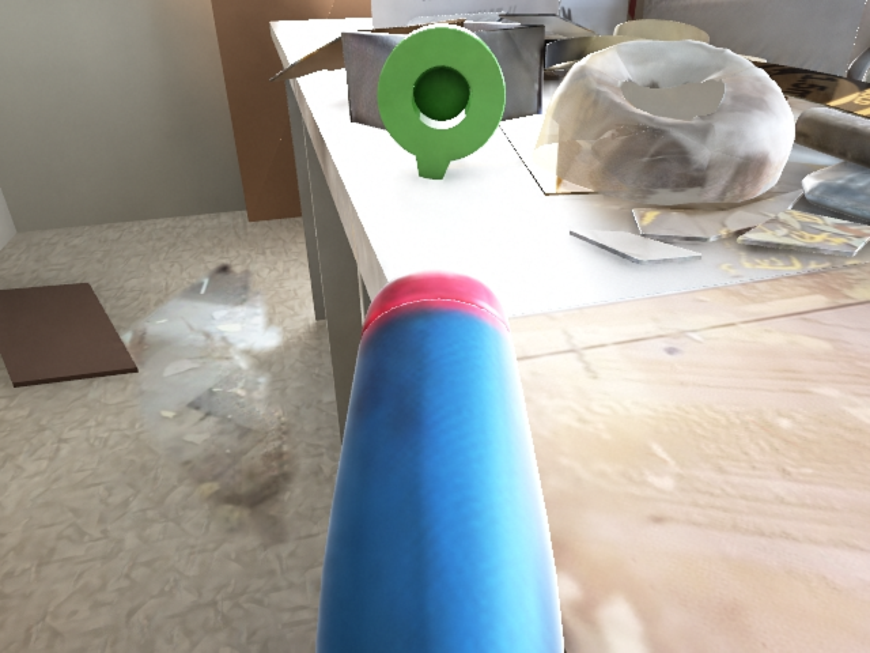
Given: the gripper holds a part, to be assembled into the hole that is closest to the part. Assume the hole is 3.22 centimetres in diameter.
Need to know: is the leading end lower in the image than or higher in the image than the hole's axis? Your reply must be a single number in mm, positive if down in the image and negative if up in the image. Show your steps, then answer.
Leading end at (435, 305), hole at (441, 98)
Gap along the axis ≈ 250.7 mm
Pushed straight in, it lands at (441, 89)
Its miss has a component of 8.6 px up in the image
Scale that way ≈ 1.97 px/mm
Offset = 8.6 / 1.97 = 4.4 mm
Answer: -4.4
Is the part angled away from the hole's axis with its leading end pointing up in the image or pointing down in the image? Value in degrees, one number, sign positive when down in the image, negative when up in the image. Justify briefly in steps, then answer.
Leading end at (435, 305)
50 mm back along its center line: (438, 576)
If it were straight, that would be at (430, 506)
The difference has a component of 82.8 px down in the image
At about 5.82 px/mm, that's 82.8 / 5.82 = 14.2 mm
Its rear end leans asin(14.2 / 50) = 16° that way, so its leading end points up in the image
Answer: -16
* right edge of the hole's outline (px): (471, 98)
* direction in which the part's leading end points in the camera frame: [-0.01, -0.72, 0.70]
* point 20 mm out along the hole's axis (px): (441, 104)
